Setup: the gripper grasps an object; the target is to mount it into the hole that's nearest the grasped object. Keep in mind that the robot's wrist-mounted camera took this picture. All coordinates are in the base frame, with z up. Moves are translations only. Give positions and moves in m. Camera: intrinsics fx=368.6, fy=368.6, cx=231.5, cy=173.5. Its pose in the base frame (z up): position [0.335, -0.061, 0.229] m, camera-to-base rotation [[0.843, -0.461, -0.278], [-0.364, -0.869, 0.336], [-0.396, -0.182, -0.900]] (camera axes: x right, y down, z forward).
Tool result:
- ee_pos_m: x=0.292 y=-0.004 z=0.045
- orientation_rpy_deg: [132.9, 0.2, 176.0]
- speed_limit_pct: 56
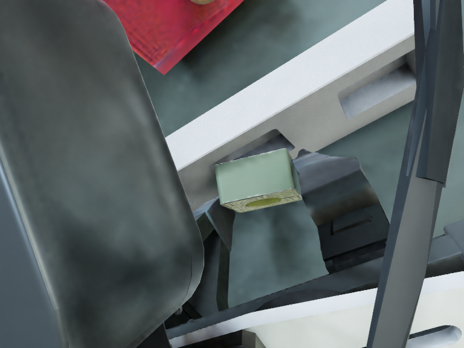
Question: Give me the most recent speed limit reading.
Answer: 56%
